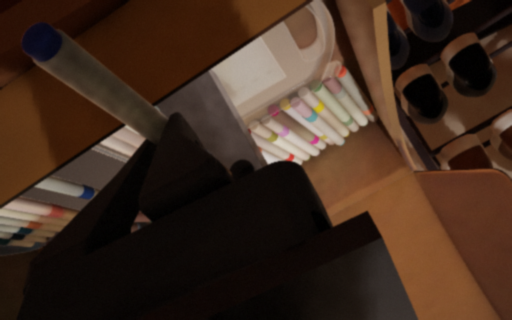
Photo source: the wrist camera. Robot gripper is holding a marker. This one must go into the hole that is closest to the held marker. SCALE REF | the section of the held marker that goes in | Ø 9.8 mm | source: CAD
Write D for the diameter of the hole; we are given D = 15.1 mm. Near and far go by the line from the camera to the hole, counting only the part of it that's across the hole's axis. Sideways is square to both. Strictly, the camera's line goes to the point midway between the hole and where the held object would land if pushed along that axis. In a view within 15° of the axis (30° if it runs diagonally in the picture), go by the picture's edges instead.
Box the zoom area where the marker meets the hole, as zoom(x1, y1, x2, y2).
zoom(170, 130, 270, 230)
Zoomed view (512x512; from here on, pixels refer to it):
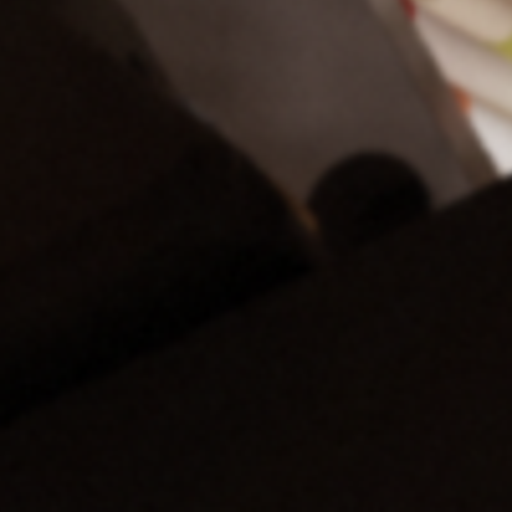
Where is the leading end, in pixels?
(276, 246)
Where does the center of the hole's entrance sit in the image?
(366, 219)
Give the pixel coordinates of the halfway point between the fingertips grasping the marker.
(11, 25)
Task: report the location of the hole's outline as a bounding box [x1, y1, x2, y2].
[301, 151, 431, 287]
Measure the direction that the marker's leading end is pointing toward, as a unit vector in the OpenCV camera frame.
[0.29, 0.31, 0.91]
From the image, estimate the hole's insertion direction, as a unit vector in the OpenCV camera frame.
[0.36, 0.25, 0.90]
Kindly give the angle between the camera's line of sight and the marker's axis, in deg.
27°
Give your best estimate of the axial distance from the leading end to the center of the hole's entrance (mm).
20.1 mm
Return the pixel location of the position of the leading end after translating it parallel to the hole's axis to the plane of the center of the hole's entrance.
(356, 286)
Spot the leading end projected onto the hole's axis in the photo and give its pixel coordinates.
(287, 173)
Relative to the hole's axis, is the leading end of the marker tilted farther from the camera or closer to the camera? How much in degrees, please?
Unclear from this view: somewhere between 2° closer and 27° farther. A closer look or another angle would help.
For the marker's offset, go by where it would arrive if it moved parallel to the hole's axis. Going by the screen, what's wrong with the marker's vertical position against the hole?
It's low
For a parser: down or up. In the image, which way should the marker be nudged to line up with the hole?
up
